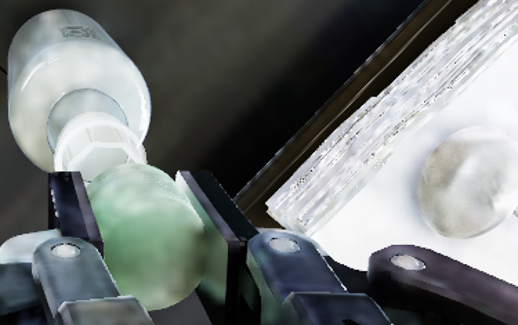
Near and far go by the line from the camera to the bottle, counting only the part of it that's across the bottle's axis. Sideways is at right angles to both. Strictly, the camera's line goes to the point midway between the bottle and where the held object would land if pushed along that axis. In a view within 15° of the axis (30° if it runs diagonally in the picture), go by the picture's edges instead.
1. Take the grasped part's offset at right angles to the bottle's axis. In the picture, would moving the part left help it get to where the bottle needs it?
Yes
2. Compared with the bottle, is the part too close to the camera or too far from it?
Too far
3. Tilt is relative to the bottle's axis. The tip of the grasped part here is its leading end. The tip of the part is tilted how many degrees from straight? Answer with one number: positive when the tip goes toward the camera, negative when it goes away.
+3°
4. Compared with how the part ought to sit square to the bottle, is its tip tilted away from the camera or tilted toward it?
Toward it
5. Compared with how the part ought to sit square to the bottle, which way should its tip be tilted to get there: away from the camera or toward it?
Away from the camera
